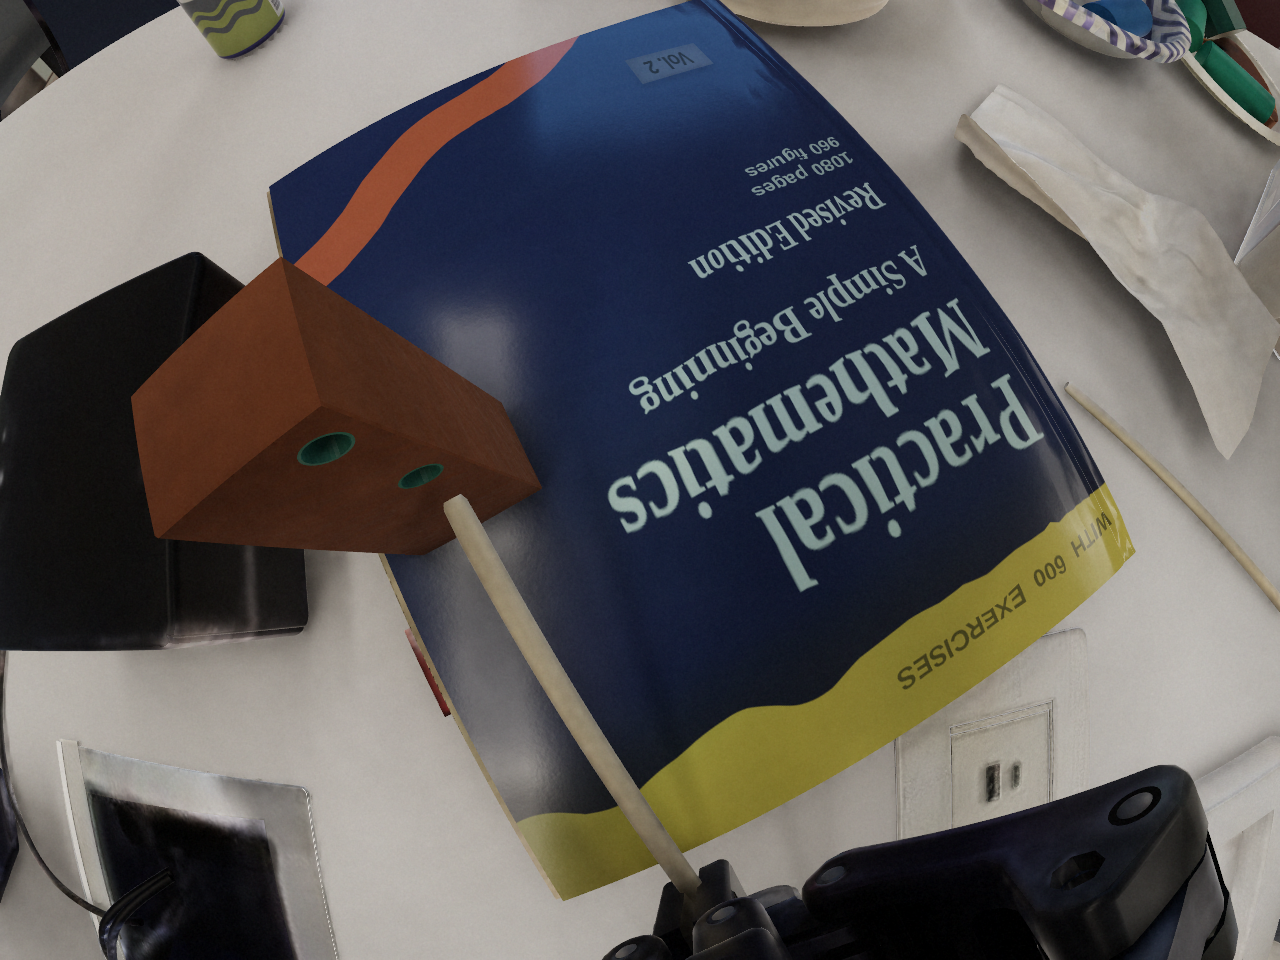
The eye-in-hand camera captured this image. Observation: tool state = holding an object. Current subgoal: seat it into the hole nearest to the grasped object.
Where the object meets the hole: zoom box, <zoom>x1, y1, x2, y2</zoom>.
<zoom>310, 440, 550, 680</zoom>
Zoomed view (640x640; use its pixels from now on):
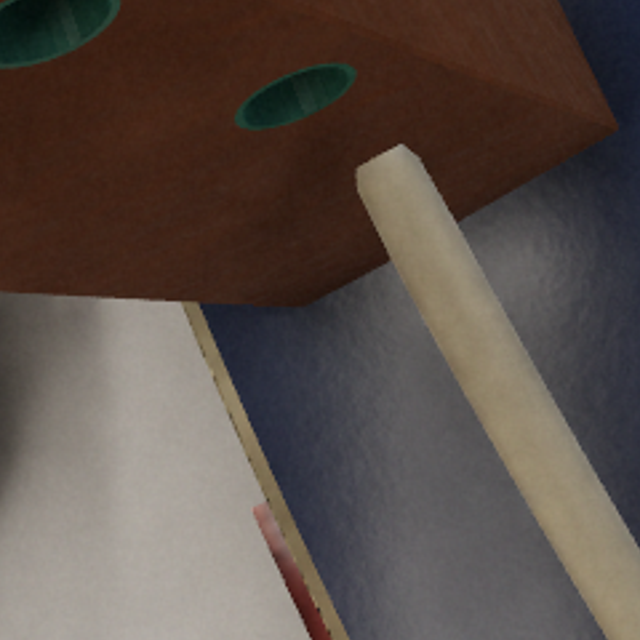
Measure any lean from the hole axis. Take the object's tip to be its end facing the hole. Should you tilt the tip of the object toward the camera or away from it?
away
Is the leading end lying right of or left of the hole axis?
Right
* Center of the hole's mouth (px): x=295, y=97
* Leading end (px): x=378, y=155
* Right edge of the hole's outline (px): x=348, y=74
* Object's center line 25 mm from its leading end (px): x=570, y=504
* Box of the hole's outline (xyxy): [241, 67, 349, 125]
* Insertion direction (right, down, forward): [-0.46, -0.87, 0.20]
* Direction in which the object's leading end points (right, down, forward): [-0.45, -0.89, -0.11]
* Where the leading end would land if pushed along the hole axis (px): x=343, y=73
